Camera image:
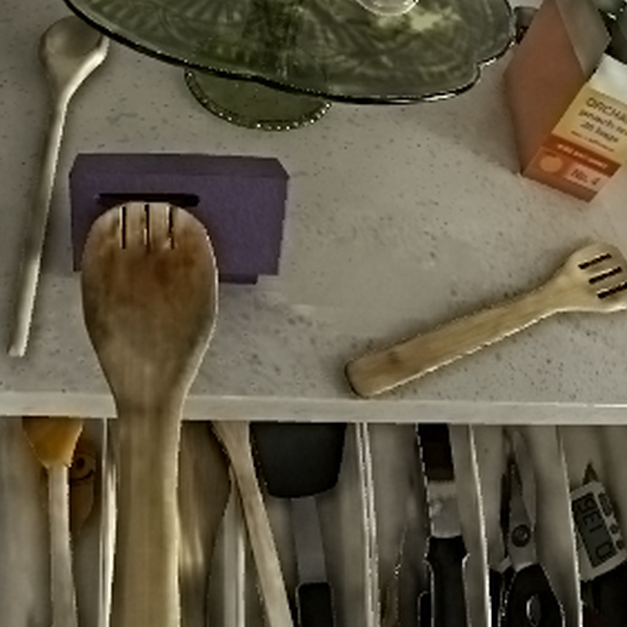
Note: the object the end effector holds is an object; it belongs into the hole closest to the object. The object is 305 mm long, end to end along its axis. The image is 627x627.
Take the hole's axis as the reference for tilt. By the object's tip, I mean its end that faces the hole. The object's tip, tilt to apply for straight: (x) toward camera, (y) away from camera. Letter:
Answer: y

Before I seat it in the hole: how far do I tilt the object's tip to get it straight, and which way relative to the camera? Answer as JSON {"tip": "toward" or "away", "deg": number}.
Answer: {"tip": "away", "deg": 22}
